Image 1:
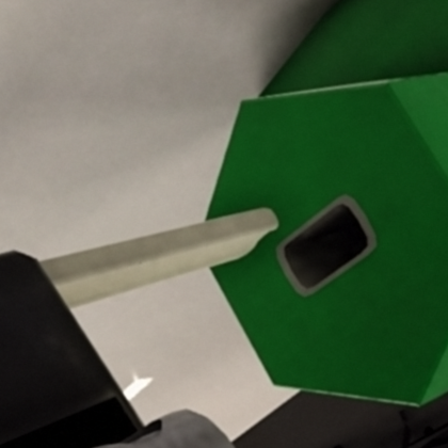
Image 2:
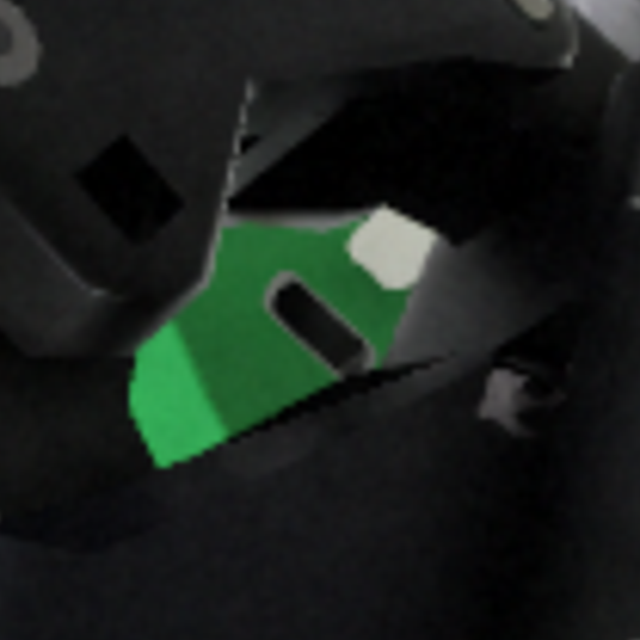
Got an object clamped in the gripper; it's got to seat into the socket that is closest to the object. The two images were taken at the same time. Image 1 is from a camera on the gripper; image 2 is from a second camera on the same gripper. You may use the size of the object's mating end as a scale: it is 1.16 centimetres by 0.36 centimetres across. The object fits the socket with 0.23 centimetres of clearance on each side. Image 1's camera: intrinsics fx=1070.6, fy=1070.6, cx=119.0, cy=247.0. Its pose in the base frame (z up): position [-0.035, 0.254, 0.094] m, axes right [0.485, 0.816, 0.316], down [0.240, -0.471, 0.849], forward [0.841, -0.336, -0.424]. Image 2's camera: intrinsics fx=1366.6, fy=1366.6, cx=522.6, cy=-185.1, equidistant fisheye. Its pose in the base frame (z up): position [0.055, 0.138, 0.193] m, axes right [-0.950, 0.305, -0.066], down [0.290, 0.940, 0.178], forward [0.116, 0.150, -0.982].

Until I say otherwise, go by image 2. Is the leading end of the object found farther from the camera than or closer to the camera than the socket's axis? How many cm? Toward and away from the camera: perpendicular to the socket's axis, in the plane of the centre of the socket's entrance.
0.54 cm farther
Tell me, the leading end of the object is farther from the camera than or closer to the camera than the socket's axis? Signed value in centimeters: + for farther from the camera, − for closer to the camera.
0.54
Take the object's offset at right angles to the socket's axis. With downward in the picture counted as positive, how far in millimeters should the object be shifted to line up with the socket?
+2.9 mm
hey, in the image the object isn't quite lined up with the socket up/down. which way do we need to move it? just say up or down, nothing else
down
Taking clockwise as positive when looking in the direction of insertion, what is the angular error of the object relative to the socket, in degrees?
-2.0°
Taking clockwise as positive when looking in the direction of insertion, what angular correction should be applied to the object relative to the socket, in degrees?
2.0°
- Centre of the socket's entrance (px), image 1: (324, 247)
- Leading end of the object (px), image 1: (260, 230)
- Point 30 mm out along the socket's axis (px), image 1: (194, 287)
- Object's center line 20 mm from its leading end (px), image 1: (172, 254)
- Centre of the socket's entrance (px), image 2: (320, 329)
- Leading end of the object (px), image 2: (369, 266)
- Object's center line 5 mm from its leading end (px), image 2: (392, 249)
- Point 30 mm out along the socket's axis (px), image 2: (460, 224)
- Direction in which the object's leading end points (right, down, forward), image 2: [-0.68, 0.63, 0.38]
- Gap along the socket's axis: 0.97 cm
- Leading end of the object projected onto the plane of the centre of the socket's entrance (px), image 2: (328, 298)
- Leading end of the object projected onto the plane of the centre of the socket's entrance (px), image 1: (299, 220)
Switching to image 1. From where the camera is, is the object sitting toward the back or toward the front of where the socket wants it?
back
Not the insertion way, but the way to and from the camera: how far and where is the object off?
3.2 mm too far from the camera
